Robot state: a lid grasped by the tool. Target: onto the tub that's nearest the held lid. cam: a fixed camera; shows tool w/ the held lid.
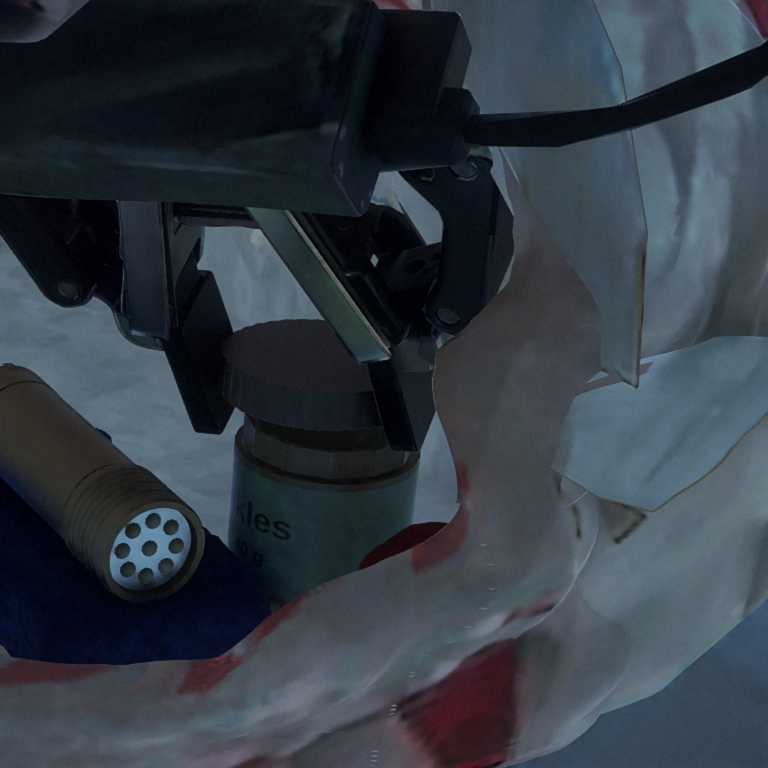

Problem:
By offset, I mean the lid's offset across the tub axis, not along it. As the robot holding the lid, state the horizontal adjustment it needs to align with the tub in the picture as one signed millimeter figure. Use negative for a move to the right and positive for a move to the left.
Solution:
-4 mm
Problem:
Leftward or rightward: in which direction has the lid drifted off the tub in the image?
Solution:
Leftward
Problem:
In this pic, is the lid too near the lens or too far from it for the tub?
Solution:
Too near
